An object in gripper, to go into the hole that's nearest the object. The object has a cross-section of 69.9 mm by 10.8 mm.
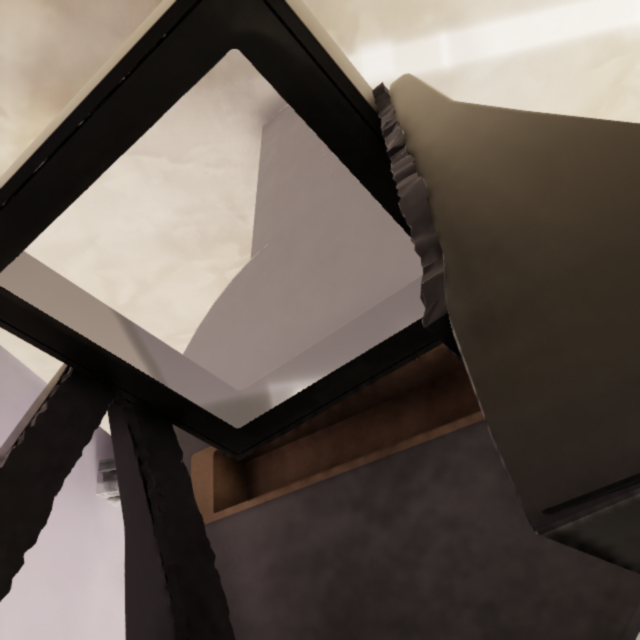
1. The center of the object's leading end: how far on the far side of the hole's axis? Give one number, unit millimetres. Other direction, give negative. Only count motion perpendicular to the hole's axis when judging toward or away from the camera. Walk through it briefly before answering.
Leading end at [361, 368], hole at [330, 432]
Gap along the axis ≈ 11.0 mm
Pushed straight in, it lands at [390, 385]
Its miss has a component of 33.7 px closer to the camera
Scale that way ≈ 3.55 px/mm
Offset = 33.7 / 3.55 = 9.5 mm
=> -9.5
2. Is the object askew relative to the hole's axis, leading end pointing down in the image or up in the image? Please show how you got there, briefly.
Leading end at [361, 368]
50 mm back along its center line: [168, 212]
If it were straight, that would be at [165, 253]
The difference has a component of 42.5 px up in the image
At about 6.59 px/mm, that's 42.5 / 6.59 = 6.4 mm
Its back end leans asin(6.4 / 50) = 7° that way, so its leading end points down in the image
=> down
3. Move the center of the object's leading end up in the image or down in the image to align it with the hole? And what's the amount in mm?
down, 15.0 mm
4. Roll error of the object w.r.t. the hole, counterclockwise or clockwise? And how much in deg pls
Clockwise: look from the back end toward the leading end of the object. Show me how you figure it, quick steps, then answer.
Across its leading end, its midline runs from [238, 441] to [516, 276]
Matched to the hole, that would run from [239, 427] to [522, 290]
So it's rolled about 6° counterclockwise
=> counterclockwise, 6 deg
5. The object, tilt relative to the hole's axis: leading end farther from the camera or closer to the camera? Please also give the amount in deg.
closer, 8 deg
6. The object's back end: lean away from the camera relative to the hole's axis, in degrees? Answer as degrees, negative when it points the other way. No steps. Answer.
8
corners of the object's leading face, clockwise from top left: [239, 422], [507, 258], [526, 296], [237, 461]
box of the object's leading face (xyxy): [237, 258, 526, 461]
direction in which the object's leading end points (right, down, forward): [0.64, 0.53, 0.55]
